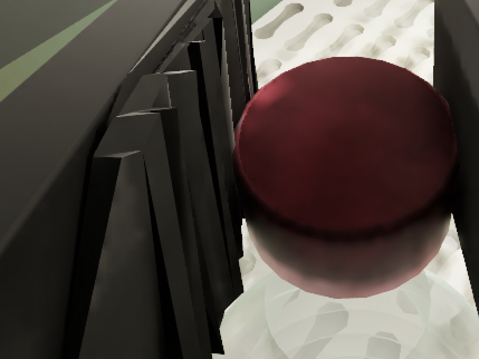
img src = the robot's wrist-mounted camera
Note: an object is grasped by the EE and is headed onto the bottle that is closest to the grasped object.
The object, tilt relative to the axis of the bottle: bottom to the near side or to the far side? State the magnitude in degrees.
6 deg to the far side
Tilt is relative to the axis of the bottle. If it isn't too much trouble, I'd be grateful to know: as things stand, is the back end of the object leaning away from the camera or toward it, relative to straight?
Toward
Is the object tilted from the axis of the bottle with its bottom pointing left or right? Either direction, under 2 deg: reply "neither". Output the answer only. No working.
neither
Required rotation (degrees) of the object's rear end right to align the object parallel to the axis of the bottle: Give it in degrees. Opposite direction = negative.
0
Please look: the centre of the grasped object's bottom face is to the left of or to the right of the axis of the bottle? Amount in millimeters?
0.6 mm right
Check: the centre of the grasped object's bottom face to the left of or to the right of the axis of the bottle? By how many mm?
0.6 mm right
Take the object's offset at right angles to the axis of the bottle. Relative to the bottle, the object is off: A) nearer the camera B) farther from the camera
B
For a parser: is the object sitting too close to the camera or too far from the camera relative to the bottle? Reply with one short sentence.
It is too far from the camera.
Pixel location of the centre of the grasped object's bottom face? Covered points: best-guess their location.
(348, 202)
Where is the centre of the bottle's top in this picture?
(347, 293)
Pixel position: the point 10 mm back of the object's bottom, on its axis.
(346, 153)
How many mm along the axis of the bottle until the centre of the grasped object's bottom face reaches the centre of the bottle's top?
14.0 mm
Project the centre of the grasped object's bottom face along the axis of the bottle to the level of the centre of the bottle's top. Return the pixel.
(350, 266)
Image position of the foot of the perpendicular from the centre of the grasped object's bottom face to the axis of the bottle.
(345, 229)
